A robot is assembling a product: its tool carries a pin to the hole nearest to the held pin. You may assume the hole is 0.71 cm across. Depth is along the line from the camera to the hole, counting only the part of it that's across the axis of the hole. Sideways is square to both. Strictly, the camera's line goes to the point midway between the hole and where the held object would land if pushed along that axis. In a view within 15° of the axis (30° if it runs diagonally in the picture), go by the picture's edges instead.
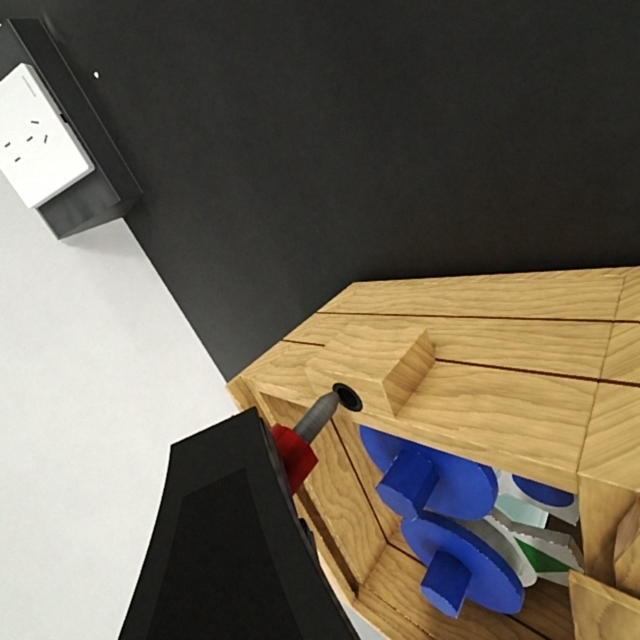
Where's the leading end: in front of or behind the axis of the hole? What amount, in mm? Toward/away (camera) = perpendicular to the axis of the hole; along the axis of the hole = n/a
In front, 2.2 mm
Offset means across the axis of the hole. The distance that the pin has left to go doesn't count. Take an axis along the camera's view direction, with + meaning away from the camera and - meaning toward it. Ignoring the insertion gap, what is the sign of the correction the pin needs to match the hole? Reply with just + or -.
+
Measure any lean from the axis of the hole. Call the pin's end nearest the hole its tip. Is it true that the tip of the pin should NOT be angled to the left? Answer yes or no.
yes
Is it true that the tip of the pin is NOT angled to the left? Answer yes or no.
no
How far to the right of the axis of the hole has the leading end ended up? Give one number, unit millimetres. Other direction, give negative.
-3.0
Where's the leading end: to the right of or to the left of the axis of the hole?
Left
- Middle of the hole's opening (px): [347, 397]
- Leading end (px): [335, 394]
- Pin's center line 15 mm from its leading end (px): [302, 434]
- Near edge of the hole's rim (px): [351, 392]
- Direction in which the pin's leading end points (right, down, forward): [0.59, -0.58, 0.56]
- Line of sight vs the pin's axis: 63°
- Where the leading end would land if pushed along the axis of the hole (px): [342, 387]
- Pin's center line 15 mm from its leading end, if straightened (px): [300, 431]
